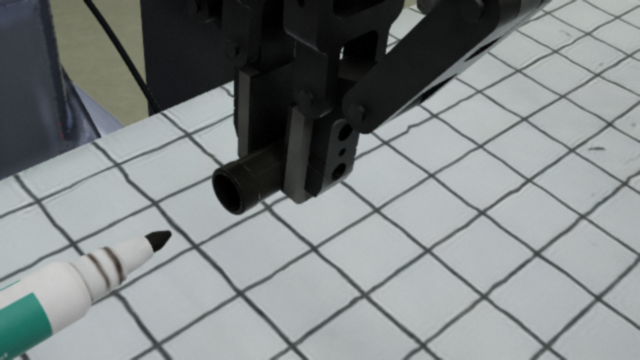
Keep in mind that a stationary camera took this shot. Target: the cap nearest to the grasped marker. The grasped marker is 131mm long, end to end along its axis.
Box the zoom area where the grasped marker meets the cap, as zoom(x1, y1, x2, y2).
zoom(70, 130, 300, 360)
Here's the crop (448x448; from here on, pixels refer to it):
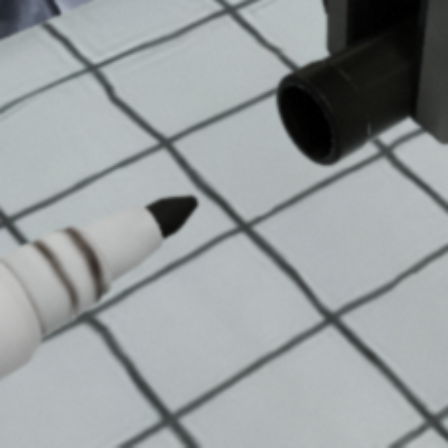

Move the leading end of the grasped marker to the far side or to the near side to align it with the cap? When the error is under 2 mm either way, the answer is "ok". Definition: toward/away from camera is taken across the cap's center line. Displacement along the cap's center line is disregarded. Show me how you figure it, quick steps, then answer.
Leading end at (195,199), cap at (306,122)
Gap along the axis ≈ 25.5 mm
Pushed straight in, it lands at (331,124)
Its miss has a component of 21.4 px to the near side
Scale that way ≈ 3.1 px/mm
Offset = 21.4 / 3.1 = 6.9 mm
Answer: far side

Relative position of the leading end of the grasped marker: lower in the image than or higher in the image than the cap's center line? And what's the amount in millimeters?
lower, 2.3 mm

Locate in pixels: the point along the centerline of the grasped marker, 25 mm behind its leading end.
(42,286)

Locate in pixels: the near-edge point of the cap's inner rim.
(323,112)

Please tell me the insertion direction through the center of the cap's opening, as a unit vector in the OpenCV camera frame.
[0.70, -0.41, 0.58]

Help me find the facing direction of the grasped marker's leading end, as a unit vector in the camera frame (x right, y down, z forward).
[0.70, -0.42, 0.58]

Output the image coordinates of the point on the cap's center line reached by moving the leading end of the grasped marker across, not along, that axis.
(171,195)
